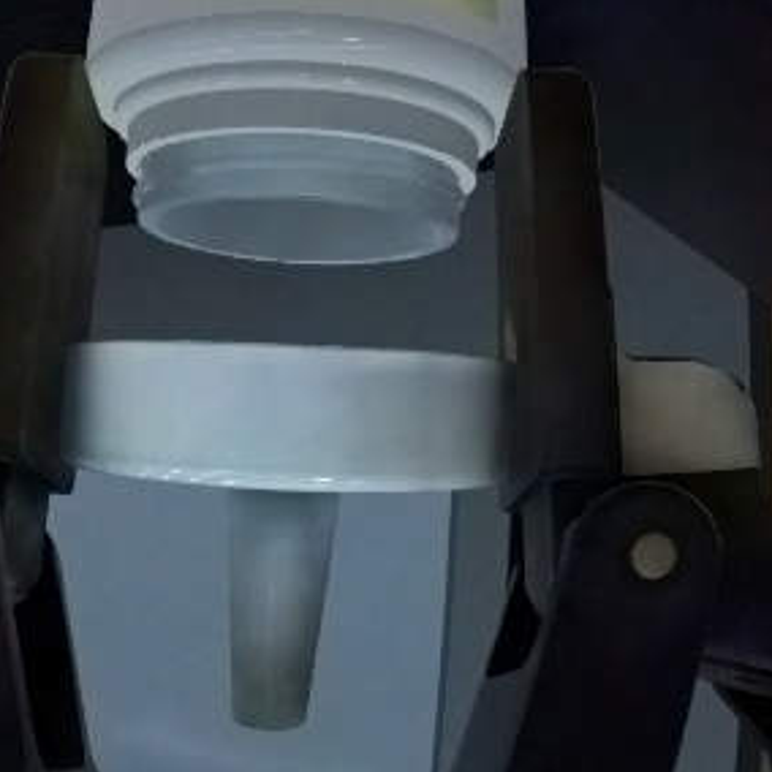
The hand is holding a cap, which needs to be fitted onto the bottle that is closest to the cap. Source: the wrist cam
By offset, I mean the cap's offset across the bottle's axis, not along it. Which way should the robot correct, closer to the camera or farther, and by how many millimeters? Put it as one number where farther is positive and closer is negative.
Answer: +15.0 mm
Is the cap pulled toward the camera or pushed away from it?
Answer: pulled
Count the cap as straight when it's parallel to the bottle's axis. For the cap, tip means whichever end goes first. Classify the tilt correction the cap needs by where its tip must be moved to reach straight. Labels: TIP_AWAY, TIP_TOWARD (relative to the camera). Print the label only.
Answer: TIP_AWAY
